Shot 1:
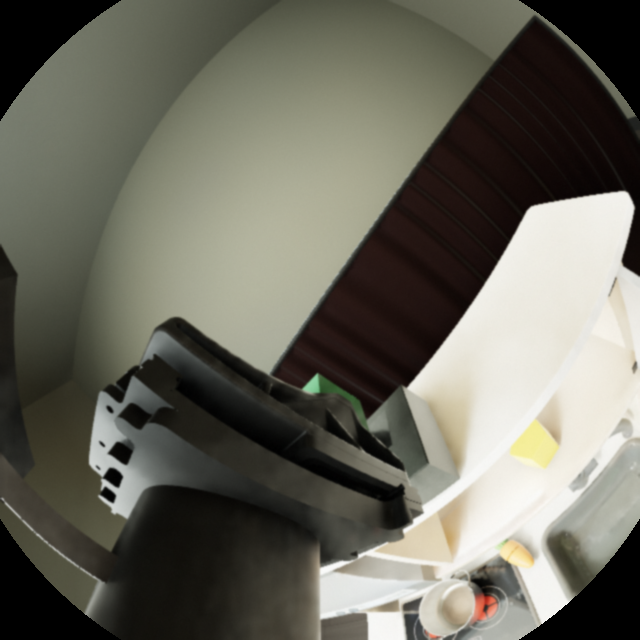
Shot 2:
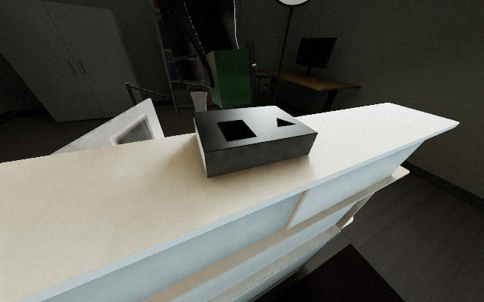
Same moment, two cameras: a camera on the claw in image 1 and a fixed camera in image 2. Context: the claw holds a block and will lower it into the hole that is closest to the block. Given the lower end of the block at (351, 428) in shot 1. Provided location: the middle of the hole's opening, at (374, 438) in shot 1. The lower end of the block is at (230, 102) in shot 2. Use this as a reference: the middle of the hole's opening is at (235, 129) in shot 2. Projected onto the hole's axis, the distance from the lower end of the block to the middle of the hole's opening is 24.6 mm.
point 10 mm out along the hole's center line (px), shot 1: (364, 433)
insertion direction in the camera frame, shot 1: [0.82, 0.56, 0.09]
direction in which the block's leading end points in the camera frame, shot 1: [0.77, 0.59, 0.26]
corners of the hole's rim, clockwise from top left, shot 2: (216, 122), (242, 119), (257, 136), (227, 141)
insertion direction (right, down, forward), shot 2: [-0.06, 0.80, 0.60]
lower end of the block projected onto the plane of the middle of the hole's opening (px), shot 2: (229, 125)
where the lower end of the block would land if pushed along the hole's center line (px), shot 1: (378, 443)

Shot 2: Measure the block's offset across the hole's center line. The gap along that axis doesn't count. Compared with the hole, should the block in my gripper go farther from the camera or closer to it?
It should go closer to the camera.

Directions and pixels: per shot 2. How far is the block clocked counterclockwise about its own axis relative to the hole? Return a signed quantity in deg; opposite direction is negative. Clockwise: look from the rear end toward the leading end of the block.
+3

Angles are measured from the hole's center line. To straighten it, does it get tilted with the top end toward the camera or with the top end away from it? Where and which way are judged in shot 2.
Top toward

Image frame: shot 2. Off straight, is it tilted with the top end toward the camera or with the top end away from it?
Top away

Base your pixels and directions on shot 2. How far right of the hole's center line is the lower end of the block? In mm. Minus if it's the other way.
-5.9

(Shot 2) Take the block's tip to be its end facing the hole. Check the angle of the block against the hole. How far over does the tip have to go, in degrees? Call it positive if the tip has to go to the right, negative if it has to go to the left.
-8°

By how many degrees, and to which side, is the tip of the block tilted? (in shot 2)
8° to the right
